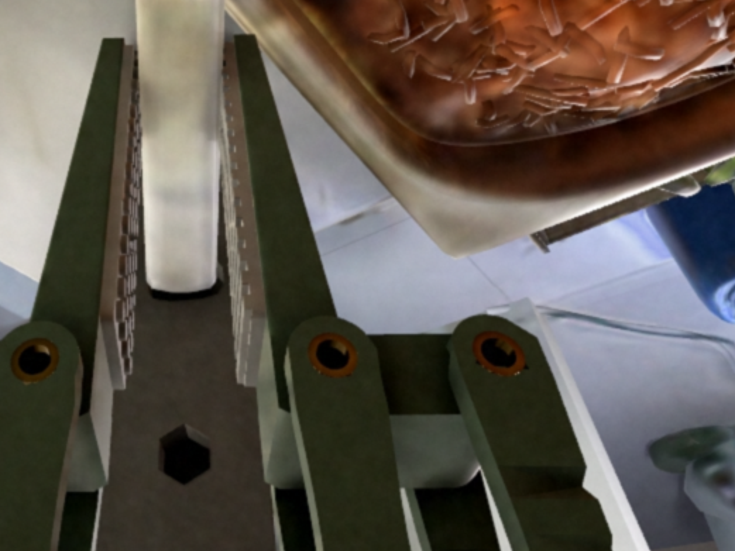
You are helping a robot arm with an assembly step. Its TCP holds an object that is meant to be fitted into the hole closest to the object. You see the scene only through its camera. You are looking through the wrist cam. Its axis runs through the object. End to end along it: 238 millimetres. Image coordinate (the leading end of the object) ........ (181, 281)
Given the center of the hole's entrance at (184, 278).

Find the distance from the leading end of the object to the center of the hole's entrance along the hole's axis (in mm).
10.7 mm

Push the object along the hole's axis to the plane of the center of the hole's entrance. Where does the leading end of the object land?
(185, 299)

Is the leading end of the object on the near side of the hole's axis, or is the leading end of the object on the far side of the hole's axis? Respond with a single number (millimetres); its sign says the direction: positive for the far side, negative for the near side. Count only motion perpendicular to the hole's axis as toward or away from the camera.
-7.9

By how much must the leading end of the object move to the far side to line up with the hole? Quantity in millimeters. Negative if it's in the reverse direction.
7.9

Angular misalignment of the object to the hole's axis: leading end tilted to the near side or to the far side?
far side

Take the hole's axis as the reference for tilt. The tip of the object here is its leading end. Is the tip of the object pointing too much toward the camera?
No

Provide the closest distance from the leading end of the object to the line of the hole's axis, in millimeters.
8.0 mm
